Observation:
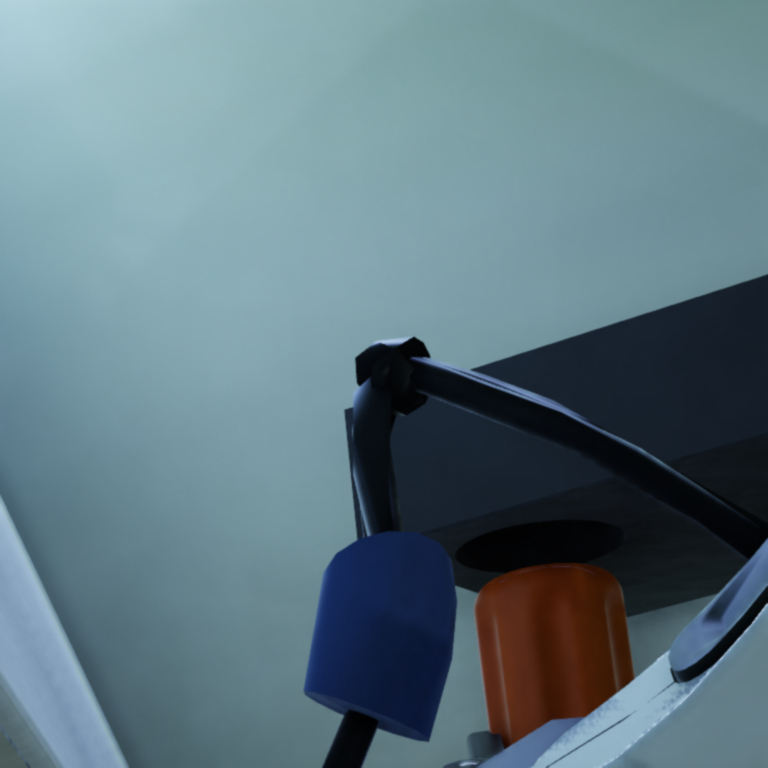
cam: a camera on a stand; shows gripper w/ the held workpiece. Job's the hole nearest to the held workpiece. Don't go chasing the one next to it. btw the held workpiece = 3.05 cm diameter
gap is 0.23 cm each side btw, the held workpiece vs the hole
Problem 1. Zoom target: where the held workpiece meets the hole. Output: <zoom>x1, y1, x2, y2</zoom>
<zoom>410, 440, 690, 720</zoom>
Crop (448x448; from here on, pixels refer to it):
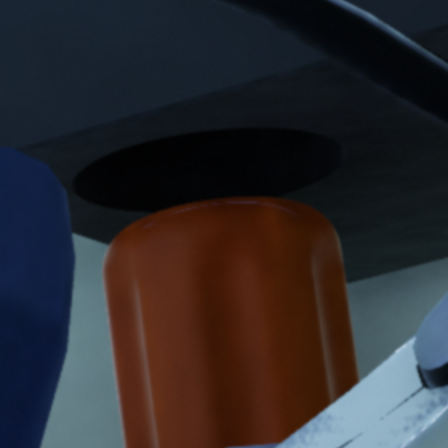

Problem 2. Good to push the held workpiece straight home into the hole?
Yes. It's lined up and straight, so slide it straight in.

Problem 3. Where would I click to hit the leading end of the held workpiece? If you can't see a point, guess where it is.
(216, 223)

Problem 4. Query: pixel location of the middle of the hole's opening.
(209, 171)

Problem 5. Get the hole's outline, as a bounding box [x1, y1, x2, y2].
[72, 127, 345, 212]

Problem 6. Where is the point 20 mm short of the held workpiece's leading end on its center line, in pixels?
(236, 375)

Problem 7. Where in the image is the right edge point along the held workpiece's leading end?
(323, 209)

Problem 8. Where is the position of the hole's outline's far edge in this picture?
(213, 208)

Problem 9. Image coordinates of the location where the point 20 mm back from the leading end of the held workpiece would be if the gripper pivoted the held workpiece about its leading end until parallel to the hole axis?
(235, 376)

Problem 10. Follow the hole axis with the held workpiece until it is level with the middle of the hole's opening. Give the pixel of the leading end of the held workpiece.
(209, 172)
